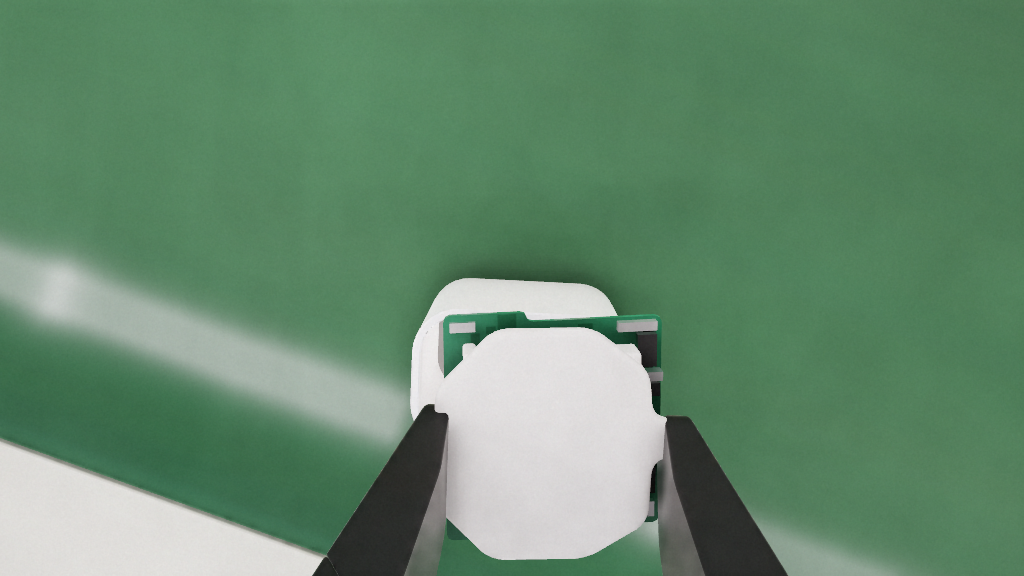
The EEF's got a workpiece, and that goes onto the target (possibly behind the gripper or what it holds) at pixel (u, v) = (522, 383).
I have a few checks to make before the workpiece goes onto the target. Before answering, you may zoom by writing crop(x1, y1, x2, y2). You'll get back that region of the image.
crop(310, 46, 840, 576)
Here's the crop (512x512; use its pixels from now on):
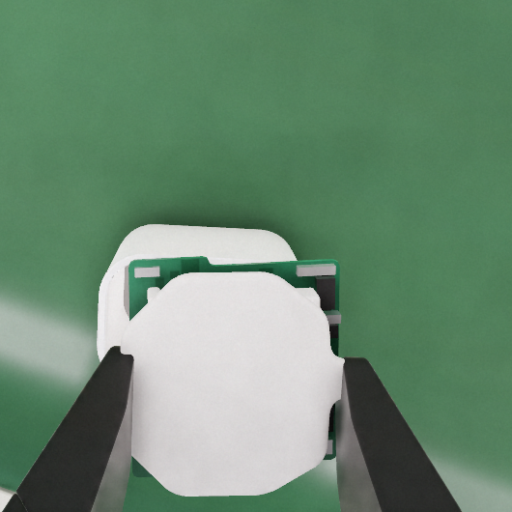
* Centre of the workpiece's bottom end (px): [233, 367]
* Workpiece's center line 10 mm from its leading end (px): [236, 384]
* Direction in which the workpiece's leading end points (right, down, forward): [0.01, -0.15, 0.99]

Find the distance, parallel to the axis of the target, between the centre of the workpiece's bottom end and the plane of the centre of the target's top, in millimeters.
Can't tell exactly from nearly end-on: probably 15 to 35 mm. A look from the side would settle it.
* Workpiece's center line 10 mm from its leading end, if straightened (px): [235, 385]
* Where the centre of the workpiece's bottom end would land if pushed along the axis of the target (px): [230, 331]

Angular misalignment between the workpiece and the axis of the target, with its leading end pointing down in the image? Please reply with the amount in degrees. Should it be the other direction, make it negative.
0

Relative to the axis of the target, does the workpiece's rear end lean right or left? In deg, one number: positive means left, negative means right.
0

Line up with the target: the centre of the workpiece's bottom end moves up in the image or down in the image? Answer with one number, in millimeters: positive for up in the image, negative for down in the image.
+1.2
